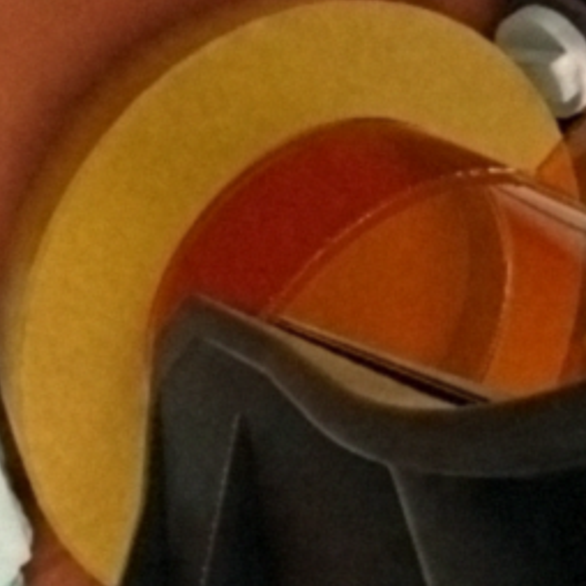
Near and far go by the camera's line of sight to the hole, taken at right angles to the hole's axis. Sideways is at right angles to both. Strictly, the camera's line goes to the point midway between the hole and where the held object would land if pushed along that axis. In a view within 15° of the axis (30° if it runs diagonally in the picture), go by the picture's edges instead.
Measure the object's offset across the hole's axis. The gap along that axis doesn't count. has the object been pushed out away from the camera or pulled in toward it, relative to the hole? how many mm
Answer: pulled in toward the camera, 7.8 mm

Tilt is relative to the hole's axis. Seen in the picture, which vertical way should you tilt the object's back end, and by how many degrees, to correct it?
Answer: Up, 5°

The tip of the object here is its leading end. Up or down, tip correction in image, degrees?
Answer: Down 5°
